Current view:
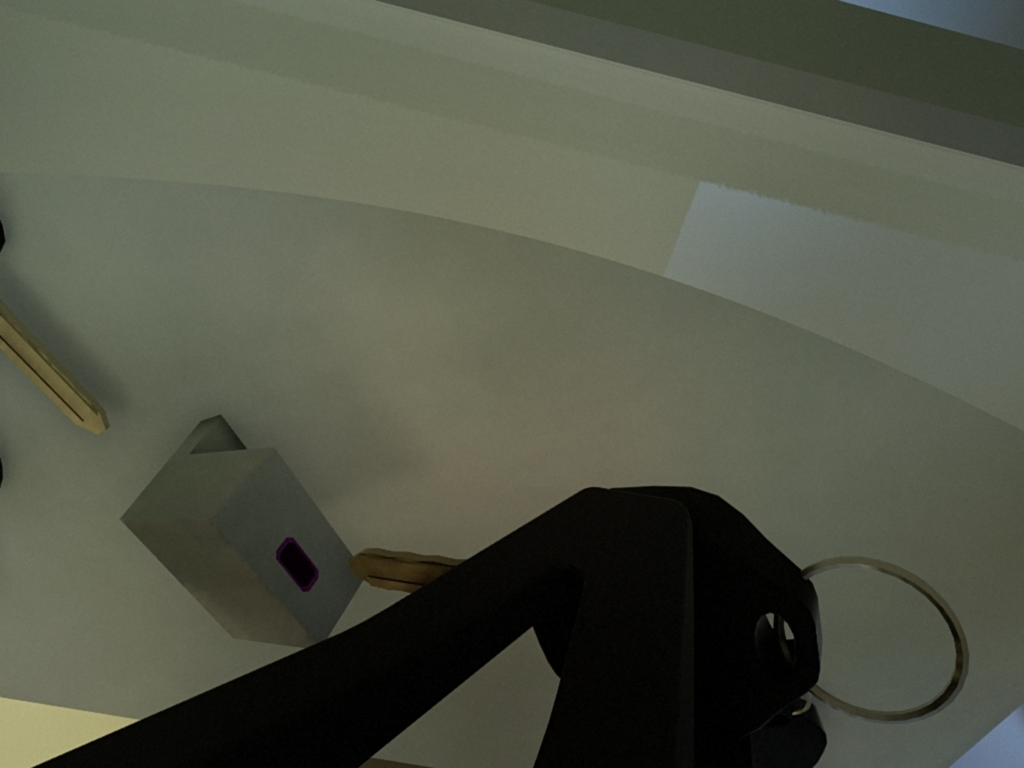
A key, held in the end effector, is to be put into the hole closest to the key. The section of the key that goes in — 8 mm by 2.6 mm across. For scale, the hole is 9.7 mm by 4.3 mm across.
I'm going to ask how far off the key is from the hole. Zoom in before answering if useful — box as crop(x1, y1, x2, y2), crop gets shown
crop(220, 470, 480, 730)
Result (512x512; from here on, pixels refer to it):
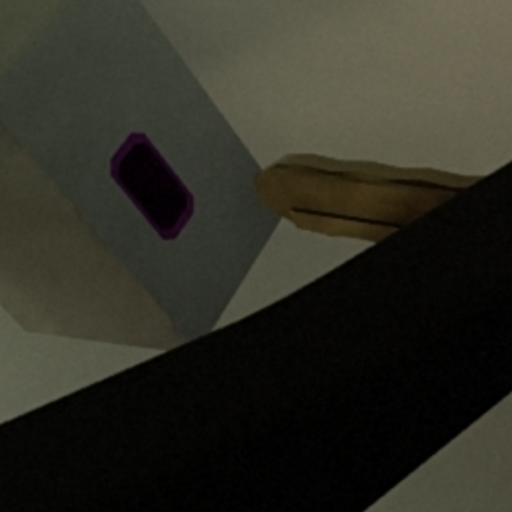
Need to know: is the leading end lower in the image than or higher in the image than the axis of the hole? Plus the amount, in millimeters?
0 mm
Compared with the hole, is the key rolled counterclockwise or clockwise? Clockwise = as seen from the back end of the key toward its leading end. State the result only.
clockwise
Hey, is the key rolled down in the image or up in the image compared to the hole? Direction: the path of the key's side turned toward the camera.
up
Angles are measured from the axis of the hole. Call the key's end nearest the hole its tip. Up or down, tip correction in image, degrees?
Down 4°
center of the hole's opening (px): (153, 186)
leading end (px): (262, 186)
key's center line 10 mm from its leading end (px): (342, 198)
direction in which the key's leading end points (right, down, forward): [-0.85, 0.05, 0.52]
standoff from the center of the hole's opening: 14 mm
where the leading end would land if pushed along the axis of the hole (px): (155, 182)
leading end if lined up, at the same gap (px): (261, 191)
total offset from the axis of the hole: 0 mm
